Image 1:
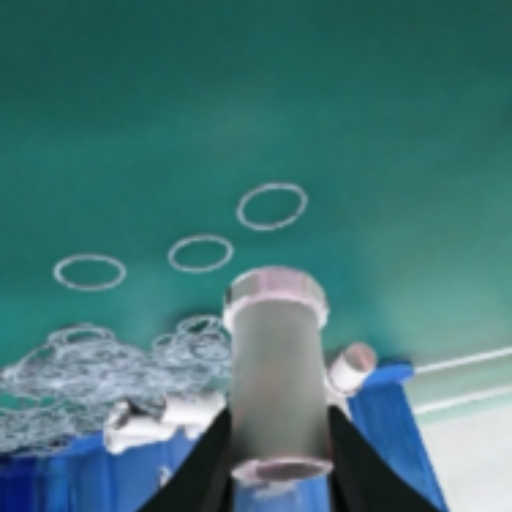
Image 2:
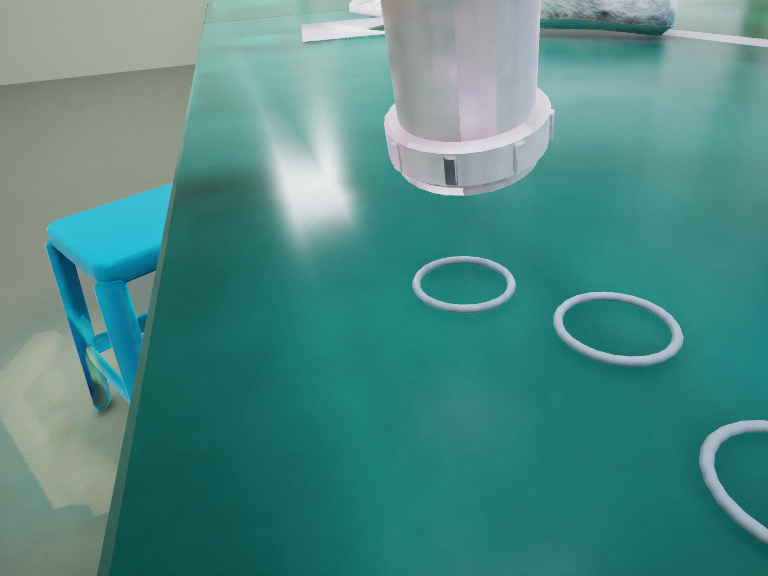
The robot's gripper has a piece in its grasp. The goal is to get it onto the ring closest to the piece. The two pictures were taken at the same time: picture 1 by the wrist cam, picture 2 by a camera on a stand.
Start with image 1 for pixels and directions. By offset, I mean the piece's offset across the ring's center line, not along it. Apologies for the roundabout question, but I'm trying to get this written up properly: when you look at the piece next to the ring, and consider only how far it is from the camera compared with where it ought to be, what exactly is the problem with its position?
It's too close to the camera
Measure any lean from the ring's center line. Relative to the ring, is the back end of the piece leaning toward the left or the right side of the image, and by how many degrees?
Toward the left side, 9 degrees
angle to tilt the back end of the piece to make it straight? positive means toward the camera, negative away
-10°
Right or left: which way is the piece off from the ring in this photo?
It's off to the left.
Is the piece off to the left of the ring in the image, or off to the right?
It's off to the left.
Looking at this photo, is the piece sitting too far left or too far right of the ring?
It's sitting too far left.
